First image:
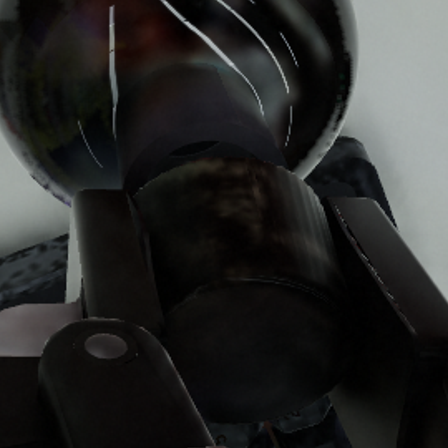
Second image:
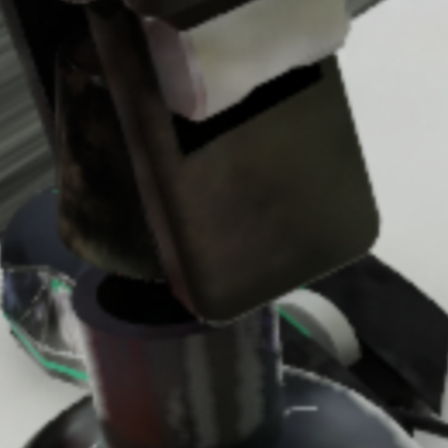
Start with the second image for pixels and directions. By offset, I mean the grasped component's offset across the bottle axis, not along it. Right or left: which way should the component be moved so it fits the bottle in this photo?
left
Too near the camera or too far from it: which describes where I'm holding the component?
Too far from it.
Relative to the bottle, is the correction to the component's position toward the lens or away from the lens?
Toward the lens
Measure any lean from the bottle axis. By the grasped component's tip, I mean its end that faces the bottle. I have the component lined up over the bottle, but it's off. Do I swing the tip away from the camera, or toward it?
Away from the camera.
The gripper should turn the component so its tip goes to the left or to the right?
So the tip goes to the right.
